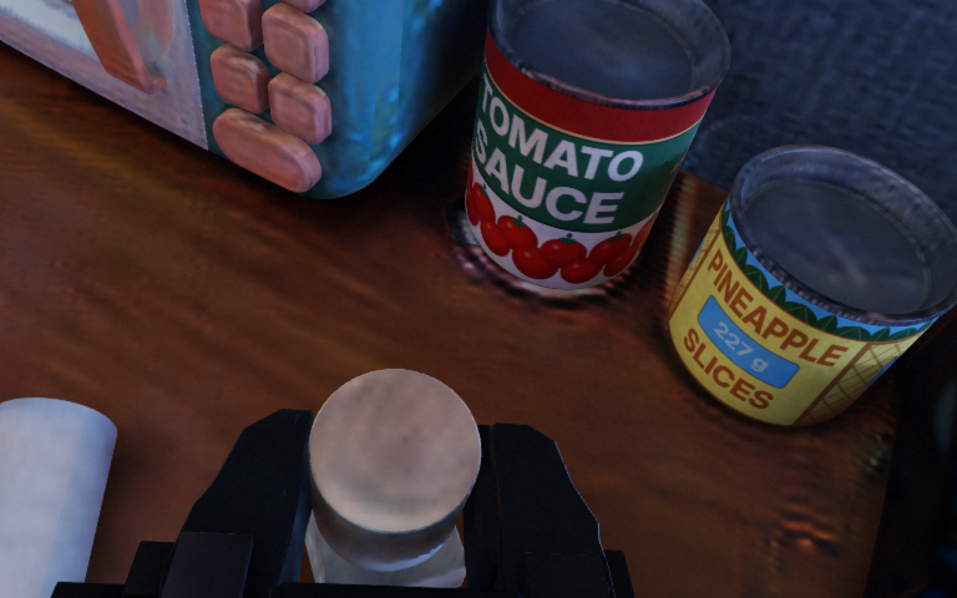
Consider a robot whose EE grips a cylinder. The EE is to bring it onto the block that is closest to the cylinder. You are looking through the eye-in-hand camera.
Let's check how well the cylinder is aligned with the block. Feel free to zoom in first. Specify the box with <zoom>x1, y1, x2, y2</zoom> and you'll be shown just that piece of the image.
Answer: <zoom>220, 328, 490, 598</zoom>
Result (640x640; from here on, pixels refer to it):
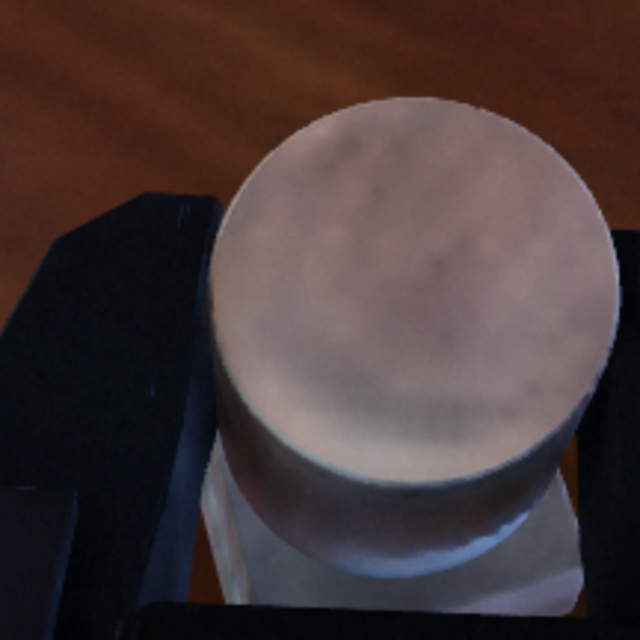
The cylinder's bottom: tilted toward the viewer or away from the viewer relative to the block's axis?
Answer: away
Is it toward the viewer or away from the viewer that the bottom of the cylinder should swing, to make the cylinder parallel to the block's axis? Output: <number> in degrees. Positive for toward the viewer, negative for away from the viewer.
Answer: +5
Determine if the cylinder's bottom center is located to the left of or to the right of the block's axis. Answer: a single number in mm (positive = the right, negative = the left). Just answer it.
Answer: -0.1
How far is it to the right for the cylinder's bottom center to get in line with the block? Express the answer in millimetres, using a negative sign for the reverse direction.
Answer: +0.1
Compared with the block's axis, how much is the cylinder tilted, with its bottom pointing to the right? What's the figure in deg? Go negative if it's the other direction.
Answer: -1
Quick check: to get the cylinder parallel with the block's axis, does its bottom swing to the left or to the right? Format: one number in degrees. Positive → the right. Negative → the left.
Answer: +1
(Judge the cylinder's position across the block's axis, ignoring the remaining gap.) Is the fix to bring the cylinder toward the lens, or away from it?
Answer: Away from the lens, 2.0 mm.
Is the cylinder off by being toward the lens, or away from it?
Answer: Toward the lens, 2.0 mm.
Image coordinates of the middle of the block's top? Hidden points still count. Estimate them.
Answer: [390, 468]
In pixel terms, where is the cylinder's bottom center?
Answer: [396, 400]
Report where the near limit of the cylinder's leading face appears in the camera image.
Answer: [376, 579]
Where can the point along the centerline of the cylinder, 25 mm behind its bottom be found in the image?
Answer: [414, 300]
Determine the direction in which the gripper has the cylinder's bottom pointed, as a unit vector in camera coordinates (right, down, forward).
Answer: [-0.15, 0.50, 0.85]
